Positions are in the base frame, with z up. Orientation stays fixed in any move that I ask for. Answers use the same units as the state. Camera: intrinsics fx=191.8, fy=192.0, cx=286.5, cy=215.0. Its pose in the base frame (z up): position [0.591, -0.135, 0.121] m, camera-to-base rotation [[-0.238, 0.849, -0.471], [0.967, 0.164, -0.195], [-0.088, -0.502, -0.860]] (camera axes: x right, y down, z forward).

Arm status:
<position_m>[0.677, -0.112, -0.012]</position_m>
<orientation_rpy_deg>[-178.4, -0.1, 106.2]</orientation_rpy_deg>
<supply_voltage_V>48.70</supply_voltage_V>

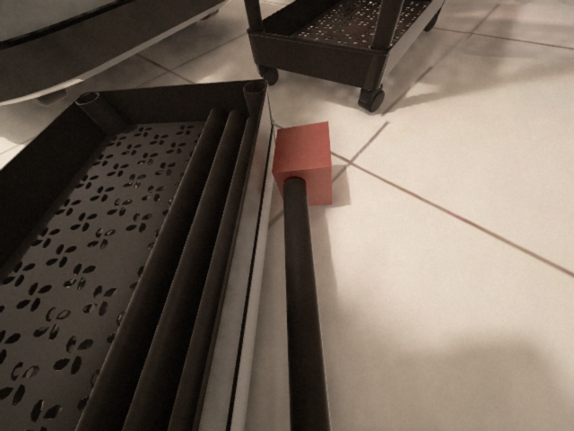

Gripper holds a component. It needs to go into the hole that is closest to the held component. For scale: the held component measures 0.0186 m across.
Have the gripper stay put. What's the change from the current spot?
[0.000, 0.000, 0.000]

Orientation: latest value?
[-178.4, -0.1, 106.2]
